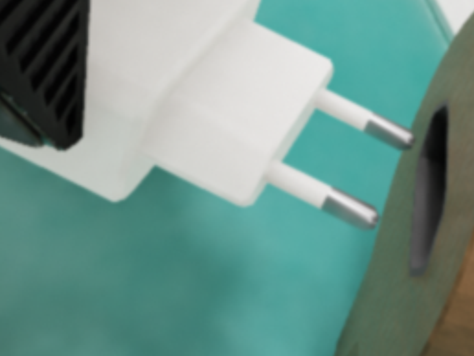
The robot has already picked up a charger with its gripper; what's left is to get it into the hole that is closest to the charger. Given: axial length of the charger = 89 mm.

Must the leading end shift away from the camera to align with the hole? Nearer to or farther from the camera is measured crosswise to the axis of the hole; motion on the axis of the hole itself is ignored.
no
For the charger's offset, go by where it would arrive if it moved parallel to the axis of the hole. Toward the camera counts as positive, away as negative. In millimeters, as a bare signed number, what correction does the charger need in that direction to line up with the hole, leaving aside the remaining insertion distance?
2.5
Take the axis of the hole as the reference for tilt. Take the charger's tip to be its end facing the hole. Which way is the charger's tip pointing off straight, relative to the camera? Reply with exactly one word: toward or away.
toward
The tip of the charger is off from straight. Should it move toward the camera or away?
away
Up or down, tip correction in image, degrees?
Up 8°
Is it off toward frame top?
No
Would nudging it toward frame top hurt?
No
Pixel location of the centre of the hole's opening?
[430, 180]
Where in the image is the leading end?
[396, 181]
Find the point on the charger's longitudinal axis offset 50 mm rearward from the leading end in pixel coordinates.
[130, 49]
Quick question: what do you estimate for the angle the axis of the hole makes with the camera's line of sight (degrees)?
77°
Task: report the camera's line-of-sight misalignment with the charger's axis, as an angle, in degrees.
88°
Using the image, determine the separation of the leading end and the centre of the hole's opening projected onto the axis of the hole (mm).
4.9 mm
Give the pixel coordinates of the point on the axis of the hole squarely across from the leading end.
[402, 171]
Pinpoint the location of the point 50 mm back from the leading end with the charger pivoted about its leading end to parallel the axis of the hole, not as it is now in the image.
[96, 85]
